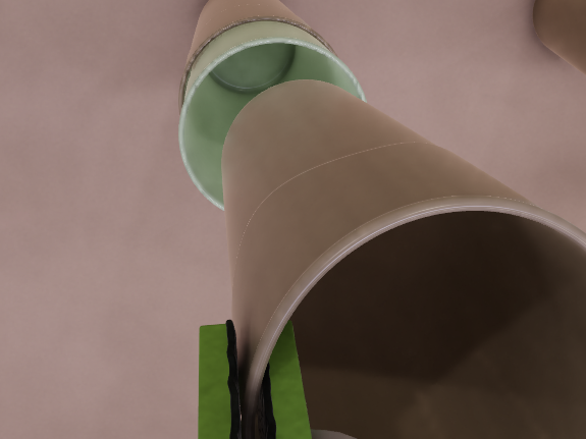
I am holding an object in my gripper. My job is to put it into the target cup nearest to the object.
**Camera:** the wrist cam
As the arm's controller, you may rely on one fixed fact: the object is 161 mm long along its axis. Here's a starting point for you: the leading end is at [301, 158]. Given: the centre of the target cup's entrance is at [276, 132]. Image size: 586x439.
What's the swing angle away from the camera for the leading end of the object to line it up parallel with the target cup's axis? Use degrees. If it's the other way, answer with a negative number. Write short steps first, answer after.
If it were straight, the object would be seen about 24° from end-on
It's seen about 22° from end-on
Its back end leans 24 - 22 = 2° toward the camera, so its leading end points away from the camera
Answer: -2
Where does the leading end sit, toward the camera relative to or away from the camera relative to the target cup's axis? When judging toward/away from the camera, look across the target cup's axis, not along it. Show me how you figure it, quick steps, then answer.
Leading end at [301, 158], target cup at [276, 132]
Gap along the axis ≈ 37.1 mm
Pushed straight in, it lands at [289, 125]
Its miss has a component of 1.5 px toward the camera
Scale that way ≈ 2.07 px/mm
Offset = 1.5 / 2.07 = 0.7 mm
Answer: Toward
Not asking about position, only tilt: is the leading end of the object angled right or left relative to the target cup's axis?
Left
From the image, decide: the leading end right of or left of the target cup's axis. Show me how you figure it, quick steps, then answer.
Leading end at [301, 158], target cup at [276, 132]
Gap along the axis ≈ 37.1 mm
Pushed straight in, it lands at [289, 125]
Its miss has a component of 14.5 px right
Scale that way ≈ 2.17 px/mm
Offset = 14.5 / 2.17 = 6.7 mm
Answer: Right
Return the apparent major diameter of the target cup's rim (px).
183
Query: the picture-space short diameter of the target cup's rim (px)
173
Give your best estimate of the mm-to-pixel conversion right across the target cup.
2.2
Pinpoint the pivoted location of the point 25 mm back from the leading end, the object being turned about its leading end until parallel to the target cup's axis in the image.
[310, 184]
